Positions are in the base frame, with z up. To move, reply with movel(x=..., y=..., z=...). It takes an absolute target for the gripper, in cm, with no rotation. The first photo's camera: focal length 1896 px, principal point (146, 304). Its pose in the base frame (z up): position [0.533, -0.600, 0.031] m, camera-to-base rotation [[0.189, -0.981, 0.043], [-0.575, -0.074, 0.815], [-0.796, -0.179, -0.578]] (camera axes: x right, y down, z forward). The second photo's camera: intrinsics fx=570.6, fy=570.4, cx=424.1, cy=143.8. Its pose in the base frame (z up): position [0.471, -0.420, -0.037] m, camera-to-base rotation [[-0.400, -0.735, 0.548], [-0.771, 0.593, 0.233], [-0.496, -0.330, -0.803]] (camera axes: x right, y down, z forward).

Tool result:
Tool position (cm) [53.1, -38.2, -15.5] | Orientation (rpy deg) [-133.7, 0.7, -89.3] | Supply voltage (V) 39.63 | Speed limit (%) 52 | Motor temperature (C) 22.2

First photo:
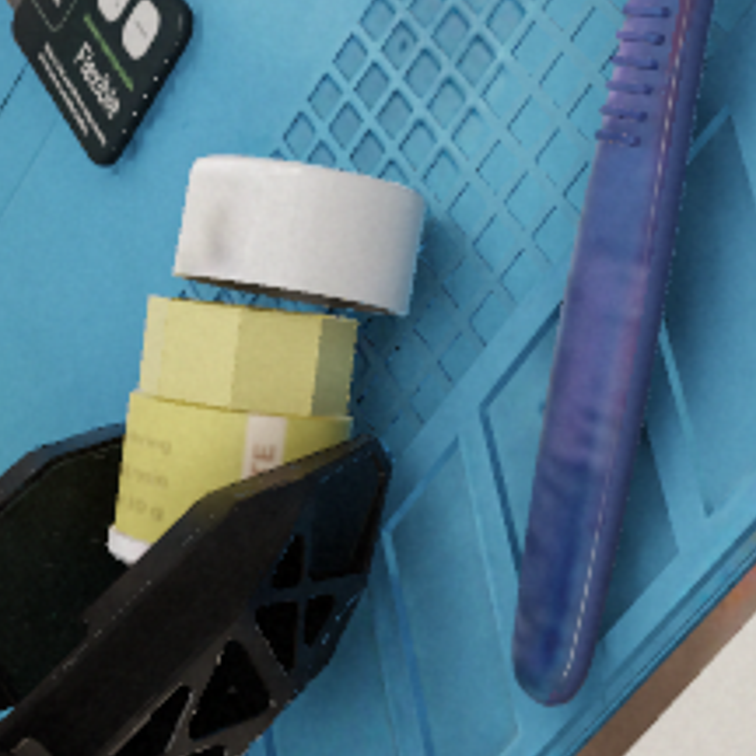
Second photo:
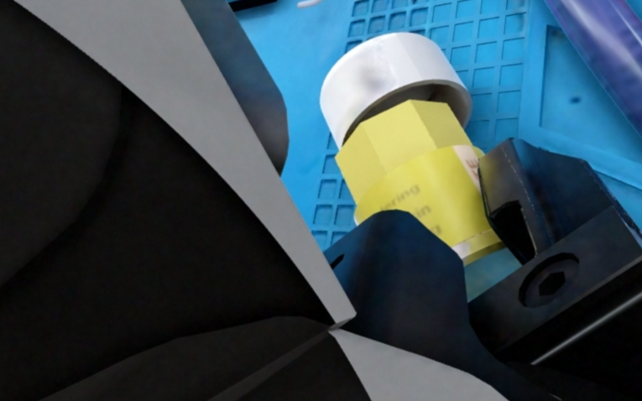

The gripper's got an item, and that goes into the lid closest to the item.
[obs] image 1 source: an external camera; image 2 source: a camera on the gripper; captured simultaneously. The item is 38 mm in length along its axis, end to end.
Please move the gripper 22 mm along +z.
movel(x=53.1, y=-38.2, z=-13.3)
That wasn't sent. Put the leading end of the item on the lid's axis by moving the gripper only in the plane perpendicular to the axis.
movel(x=53.1, y=-38.5, z=-15.9)
